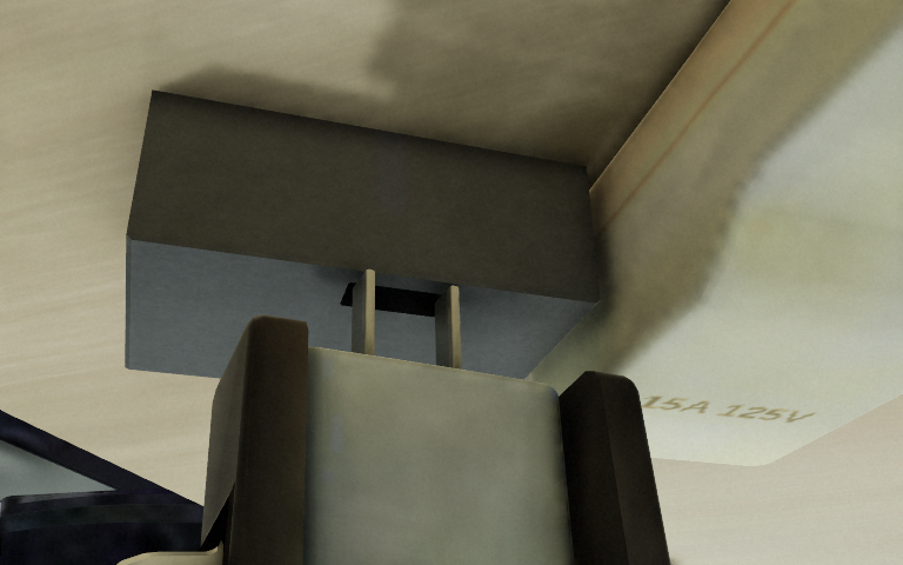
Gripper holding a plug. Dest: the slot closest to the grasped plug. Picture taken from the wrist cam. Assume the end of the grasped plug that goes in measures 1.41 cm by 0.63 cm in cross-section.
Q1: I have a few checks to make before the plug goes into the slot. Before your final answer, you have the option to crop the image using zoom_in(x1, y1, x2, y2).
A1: zoom_in(150, 85, 630, 565)
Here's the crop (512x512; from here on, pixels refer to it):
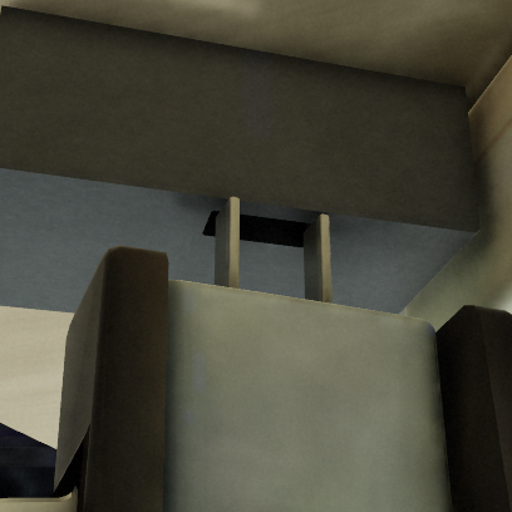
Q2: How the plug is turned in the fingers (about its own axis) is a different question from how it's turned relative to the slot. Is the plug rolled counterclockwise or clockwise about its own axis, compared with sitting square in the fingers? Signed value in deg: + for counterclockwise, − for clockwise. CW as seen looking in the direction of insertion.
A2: -2
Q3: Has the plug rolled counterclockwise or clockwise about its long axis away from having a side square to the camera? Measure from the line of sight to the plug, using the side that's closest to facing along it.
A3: Clockwise
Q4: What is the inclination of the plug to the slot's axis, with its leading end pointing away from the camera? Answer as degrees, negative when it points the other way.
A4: 0
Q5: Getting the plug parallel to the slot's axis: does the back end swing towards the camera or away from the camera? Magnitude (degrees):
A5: 0°
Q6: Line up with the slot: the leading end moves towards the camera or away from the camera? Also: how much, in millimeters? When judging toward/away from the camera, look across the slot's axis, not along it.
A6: Away, 6.1 mm
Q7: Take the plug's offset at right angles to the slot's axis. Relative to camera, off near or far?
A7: Near
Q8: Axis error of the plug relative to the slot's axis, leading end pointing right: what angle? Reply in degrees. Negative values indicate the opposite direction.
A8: -1
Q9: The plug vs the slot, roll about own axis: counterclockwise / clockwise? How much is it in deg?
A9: Clockwise, 8°
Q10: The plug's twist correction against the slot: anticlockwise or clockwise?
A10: The twist correction is anticlockwise.
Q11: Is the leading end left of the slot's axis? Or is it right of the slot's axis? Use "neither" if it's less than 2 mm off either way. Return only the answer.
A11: neither
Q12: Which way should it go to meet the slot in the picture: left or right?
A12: Left
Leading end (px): (272, 214)
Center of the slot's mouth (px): (260, 230)
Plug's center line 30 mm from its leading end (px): (273, 439)
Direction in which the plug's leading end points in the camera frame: [-0.03, -0.88, 0.48]
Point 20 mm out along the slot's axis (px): (258, 368)
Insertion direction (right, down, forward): [-0.02, -0.88, 0.48]
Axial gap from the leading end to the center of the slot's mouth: 1.0 mm
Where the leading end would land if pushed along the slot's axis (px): (272, 208)
